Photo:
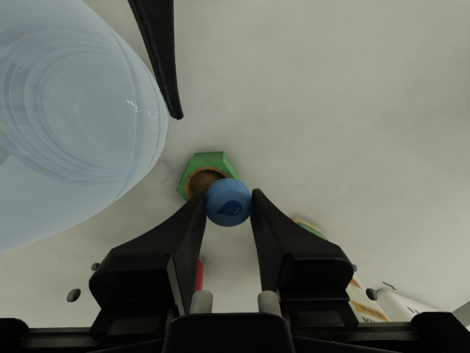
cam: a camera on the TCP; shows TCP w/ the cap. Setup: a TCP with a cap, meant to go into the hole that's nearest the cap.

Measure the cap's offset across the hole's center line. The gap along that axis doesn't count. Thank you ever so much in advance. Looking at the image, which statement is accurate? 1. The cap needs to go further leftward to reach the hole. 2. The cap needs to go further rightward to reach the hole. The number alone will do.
1
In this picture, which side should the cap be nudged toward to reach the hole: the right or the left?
It should be nudged toward the left.
